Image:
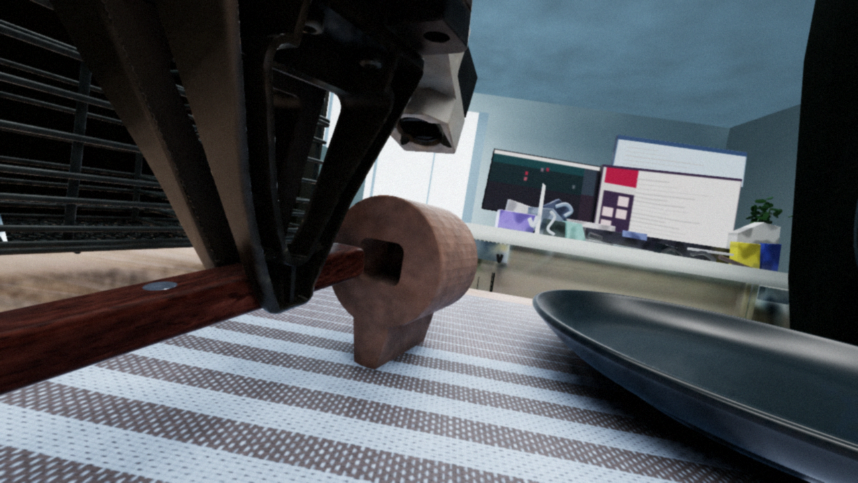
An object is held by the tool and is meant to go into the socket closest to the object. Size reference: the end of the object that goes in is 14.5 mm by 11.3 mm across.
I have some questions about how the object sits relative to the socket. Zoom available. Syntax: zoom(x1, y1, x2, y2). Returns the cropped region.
zoom(260, 150, 510, 400)
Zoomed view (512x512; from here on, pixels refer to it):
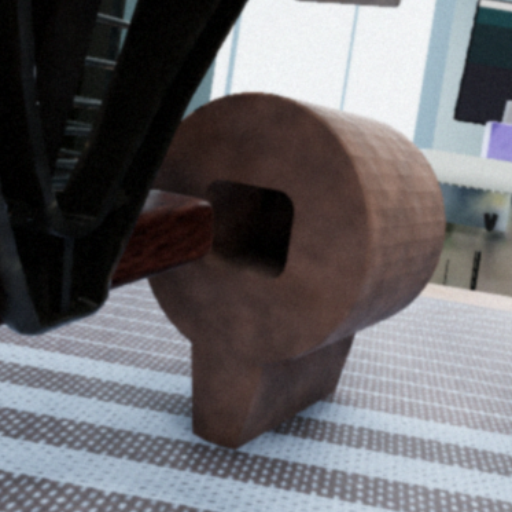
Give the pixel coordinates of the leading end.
(184, 222)
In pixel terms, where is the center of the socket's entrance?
(244, 228)
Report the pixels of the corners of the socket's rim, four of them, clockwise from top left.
(207, 176), (296, 194), (282, 284), (195, 260)
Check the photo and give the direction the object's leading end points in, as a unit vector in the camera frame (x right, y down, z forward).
[0.43, -0.13, 0.89]
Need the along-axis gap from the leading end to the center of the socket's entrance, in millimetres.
10.5 mm
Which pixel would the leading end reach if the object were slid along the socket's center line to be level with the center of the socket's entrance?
(218, 220)
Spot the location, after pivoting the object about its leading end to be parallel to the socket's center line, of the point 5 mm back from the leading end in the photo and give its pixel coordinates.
(166, 223)
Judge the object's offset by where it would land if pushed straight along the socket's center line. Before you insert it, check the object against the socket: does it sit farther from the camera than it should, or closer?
Farther
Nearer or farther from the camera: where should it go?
nearer
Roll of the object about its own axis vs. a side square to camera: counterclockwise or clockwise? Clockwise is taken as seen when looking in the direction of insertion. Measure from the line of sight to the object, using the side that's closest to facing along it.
clockwise
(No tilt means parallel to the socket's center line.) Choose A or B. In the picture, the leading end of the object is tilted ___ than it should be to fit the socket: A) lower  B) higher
B
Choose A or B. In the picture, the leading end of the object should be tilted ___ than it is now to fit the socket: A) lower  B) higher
A
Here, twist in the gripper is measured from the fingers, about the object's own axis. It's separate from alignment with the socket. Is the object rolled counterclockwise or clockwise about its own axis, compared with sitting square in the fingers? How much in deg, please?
counterclockwise, 0.1 degrees
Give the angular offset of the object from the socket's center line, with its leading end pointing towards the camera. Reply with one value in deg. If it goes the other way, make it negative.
1.6
